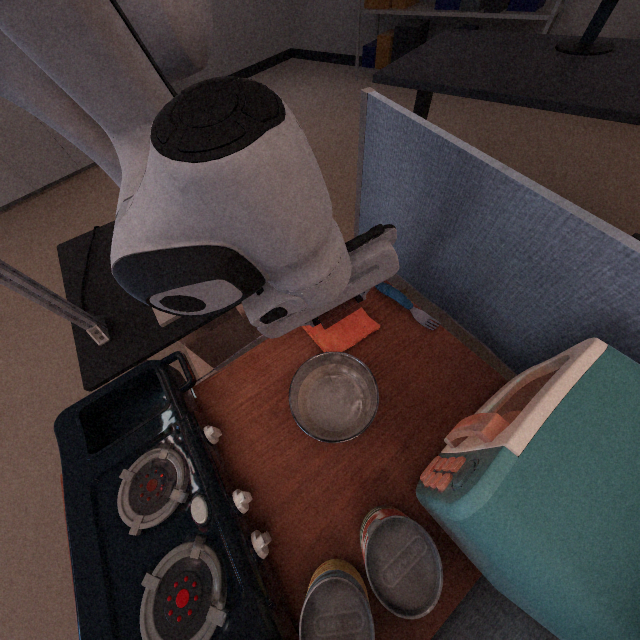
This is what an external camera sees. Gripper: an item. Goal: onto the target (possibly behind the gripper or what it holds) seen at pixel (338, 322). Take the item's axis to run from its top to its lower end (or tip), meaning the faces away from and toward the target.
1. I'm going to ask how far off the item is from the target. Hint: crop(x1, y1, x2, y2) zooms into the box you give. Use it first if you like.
crop(290, 210, 460, 380)
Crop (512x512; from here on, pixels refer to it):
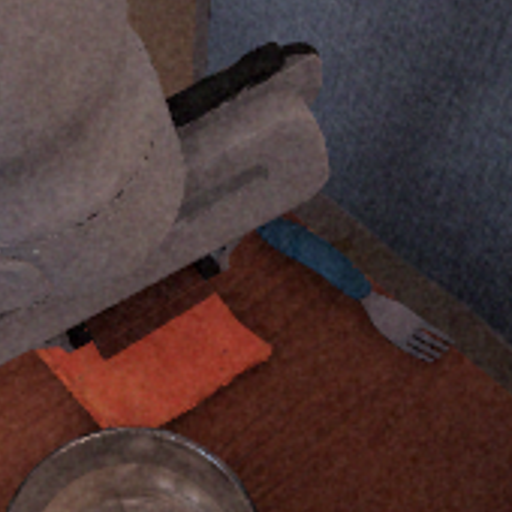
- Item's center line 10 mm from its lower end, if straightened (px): (144, 293)
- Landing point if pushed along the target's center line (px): (145, 341)

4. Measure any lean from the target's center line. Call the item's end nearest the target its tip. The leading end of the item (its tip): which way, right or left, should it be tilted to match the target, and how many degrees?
Left, 15°

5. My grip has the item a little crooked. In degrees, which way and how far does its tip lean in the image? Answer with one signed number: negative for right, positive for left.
-15°

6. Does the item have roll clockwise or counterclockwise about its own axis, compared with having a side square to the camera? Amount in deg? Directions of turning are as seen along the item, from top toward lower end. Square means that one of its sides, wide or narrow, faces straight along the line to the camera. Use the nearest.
0°
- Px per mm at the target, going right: 1.7
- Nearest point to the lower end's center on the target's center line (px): (144, 300)
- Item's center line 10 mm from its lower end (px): (139, 295)
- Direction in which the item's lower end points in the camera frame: [0.34, 0.41, 0.85]
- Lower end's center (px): (144, 304)
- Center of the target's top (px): (145, 337)

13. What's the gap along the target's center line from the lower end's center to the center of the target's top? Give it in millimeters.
Hard to tell at this size: probably 9 to 53 mm. A closer look would settle it.
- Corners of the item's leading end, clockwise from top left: (78, 314), (183, 248), (215, 293), (104, 362)

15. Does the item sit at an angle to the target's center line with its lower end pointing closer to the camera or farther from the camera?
Farther

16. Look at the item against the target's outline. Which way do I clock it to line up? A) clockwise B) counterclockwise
B

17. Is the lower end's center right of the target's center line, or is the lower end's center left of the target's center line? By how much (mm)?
0.1 mm left
